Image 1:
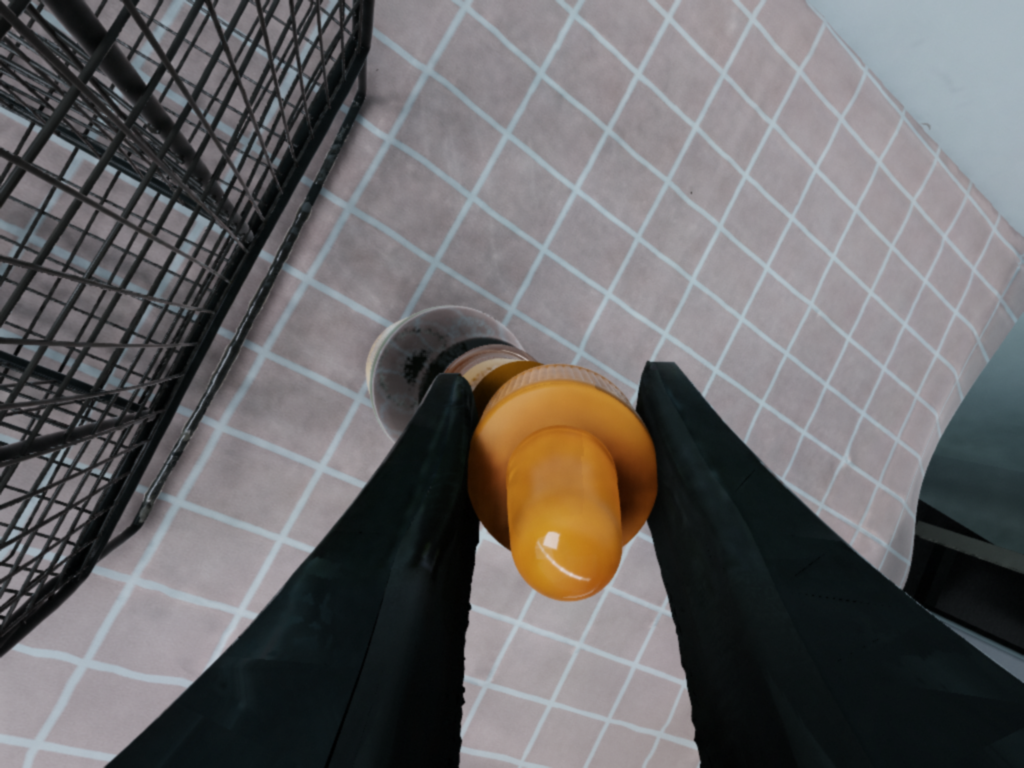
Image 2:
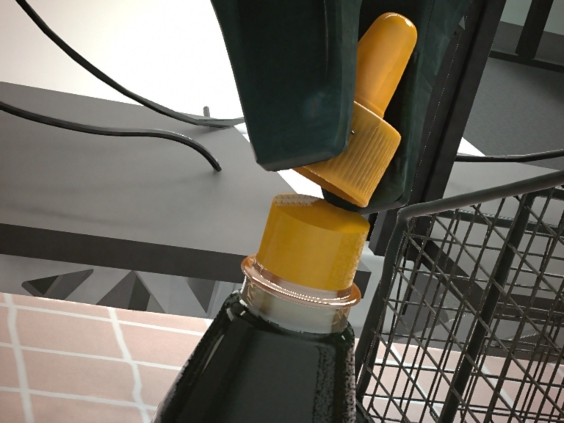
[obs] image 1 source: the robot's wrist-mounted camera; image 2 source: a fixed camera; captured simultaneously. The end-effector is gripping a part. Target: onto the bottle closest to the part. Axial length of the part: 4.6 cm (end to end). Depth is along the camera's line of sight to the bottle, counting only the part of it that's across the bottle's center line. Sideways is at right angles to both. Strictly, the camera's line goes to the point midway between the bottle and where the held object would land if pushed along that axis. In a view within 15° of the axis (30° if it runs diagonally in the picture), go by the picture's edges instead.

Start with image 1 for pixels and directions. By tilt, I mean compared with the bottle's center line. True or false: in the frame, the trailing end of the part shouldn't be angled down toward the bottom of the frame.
True

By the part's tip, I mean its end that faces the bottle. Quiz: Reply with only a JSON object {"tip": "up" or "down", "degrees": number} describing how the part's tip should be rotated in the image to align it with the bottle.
{"tip": "down", "degrees": 12}

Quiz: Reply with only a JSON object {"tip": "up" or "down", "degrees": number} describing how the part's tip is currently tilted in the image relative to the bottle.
{"tip": "up", "degrees": 12}

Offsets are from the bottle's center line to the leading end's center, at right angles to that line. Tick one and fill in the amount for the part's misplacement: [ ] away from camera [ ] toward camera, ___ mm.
Away from camera, 5.2 mm

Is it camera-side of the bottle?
No.

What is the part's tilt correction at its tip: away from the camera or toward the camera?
The tip needs 21° toward the camera.

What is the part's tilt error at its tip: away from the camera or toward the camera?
The tip is off by 21° away from the camera.

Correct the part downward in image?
No
